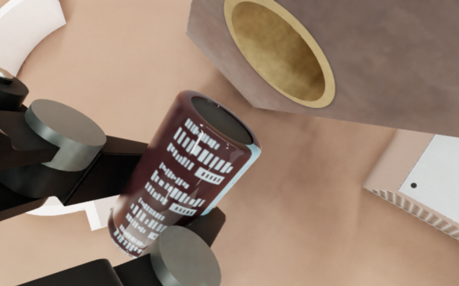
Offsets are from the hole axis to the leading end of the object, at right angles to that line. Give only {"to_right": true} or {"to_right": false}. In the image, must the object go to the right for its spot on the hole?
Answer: {"to_right": false}
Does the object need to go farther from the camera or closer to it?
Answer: Farther from the camera, by 2.5 mm.
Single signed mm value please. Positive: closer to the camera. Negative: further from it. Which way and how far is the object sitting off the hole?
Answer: 2.5
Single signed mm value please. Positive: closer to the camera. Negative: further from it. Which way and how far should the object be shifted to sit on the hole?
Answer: -2.5
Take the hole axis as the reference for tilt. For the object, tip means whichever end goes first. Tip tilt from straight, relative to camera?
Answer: 20° toward the camera.
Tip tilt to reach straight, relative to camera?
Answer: 20° away from the camera.
